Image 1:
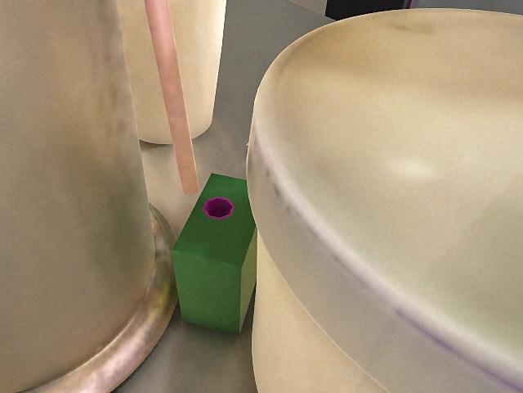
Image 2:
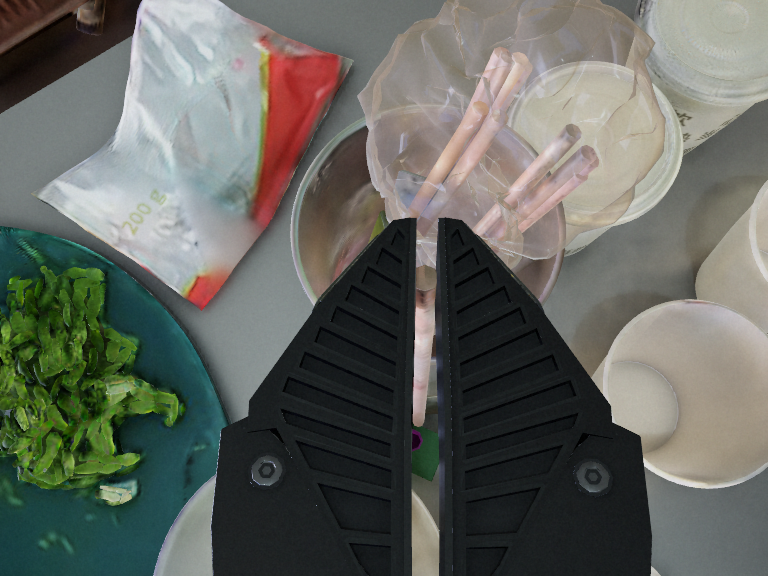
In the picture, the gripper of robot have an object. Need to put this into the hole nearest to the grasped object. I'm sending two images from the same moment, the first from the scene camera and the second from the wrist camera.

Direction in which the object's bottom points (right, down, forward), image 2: [0.04, 0.31, 0.95]
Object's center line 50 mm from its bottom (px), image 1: (164, 46)
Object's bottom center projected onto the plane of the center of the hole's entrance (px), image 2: (418, 422)
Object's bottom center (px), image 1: (190, 189)

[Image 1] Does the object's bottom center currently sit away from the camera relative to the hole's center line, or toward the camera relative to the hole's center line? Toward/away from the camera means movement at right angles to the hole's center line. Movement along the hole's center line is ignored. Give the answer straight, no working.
Away

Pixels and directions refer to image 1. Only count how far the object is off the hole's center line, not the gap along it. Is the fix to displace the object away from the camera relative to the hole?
No
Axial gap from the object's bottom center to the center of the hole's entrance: 6 mm

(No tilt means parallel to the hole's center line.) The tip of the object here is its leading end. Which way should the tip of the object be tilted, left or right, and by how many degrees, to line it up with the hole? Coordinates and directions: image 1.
Left, 4 degrees

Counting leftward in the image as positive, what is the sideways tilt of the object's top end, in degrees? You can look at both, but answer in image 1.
4°
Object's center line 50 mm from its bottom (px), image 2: (419, 405)
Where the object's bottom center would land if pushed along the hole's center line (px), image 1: (192, 202)
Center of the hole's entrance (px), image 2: (411, 440)
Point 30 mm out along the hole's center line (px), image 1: (216, 136)
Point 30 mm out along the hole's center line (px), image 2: (410, 437)
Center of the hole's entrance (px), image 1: (218, 207)
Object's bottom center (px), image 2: (418, 421)

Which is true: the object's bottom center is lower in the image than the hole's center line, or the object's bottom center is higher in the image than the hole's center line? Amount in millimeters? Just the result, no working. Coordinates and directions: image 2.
Higher, 9 mm

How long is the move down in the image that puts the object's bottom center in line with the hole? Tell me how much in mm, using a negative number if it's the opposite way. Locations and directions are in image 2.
9

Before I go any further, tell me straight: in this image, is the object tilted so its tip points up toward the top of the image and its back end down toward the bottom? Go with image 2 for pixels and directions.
No

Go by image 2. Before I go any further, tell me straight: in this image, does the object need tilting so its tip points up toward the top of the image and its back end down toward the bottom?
Yes
